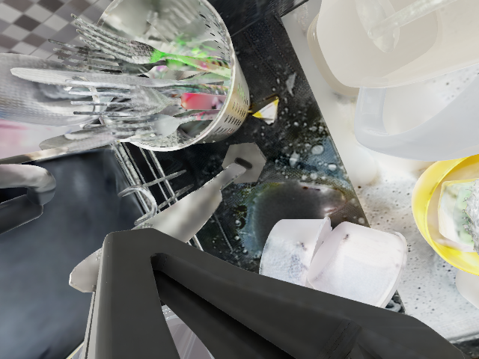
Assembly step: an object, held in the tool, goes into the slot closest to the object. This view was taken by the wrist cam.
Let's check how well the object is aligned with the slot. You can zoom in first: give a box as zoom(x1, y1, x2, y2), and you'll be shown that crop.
zoom(200, 110, 300, 210)
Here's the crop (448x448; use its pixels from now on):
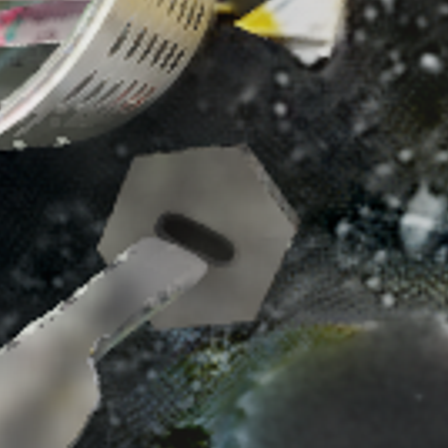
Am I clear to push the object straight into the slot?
Yes. It's lined up and straight, so push it straight in.
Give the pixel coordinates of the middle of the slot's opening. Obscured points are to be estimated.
[194, 239]
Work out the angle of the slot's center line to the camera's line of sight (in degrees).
10 deg
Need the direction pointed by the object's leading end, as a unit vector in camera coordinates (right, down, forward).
[0.16, -0.20, 0.97]
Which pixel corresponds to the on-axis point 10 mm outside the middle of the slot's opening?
[189, 243]
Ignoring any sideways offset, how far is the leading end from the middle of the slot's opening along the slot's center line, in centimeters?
Hard to tell when looking along the axis: about 1.4 to 4.1 cm. A look from the side would settle it.
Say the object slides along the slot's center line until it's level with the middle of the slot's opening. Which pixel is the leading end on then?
[189, 243]
